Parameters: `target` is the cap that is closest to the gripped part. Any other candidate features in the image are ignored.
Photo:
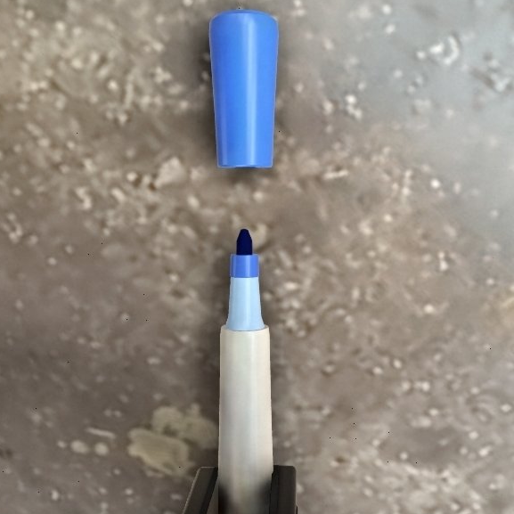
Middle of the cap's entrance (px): [245, 167]
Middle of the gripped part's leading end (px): [244, 228]
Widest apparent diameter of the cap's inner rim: 41 px
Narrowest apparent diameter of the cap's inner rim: 1 px
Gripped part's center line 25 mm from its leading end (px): [244, 318]
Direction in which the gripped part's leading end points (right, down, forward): [0.00, -0.99, -0.13]
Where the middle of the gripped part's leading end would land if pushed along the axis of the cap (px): [243, 167]
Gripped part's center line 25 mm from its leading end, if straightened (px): [245, 316]
